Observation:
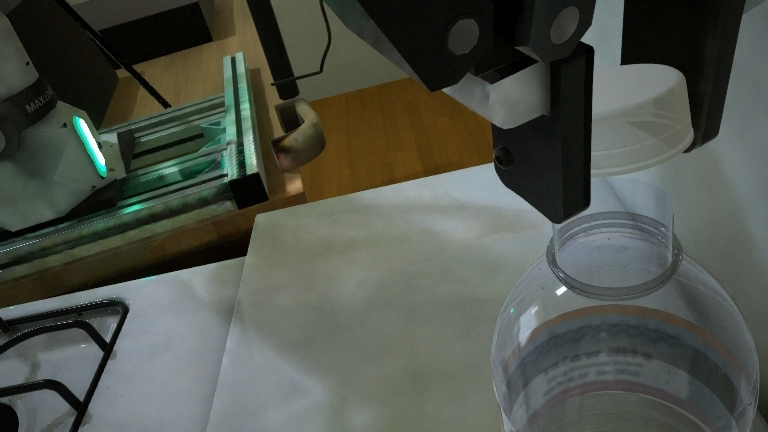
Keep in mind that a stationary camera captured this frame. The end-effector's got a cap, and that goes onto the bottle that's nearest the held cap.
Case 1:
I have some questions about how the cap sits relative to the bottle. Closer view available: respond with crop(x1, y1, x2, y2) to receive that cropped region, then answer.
crop(418, 60, 768, 410)
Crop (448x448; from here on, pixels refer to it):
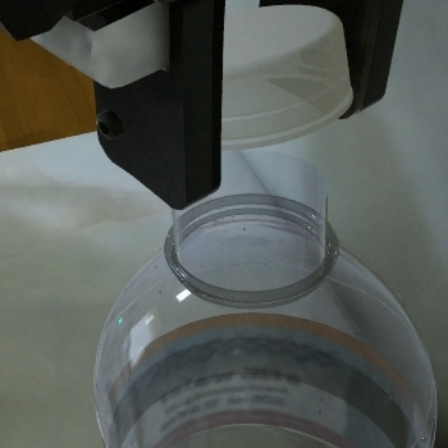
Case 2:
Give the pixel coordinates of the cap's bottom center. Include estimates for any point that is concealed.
(252, 109)
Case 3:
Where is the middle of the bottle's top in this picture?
(247, 239)
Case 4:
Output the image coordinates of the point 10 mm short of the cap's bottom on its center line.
(242, 49)
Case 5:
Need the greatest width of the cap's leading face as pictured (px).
196
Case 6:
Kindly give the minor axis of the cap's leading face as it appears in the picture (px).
71
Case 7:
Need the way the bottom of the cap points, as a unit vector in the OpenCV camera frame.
[0.29, 0.87, 0.41]
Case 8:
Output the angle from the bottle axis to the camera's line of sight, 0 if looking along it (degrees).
51
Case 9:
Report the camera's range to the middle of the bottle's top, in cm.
15.1 cm
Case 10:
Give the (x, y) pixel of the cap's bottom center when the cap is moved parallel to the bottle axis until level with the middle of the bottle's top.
(256, 235)
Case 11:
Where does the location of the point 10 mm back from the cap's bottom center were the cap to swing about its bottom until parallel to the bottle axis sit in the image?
(250, 52)
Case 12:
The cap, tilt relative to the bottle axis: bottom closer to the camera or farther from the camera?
closer
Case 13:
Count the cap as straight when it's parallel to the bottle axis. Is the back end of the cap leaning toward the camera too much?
No
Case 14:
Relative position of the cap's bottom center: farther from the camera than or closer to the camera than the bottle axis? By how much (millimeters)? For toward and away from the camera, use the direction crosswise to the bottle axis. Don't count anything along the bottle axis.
1.0 mm farther
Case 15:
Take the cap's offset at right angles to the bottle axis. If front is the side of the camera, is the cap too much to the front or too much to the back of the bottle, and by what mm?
Too much to the back, 1.0 mm.
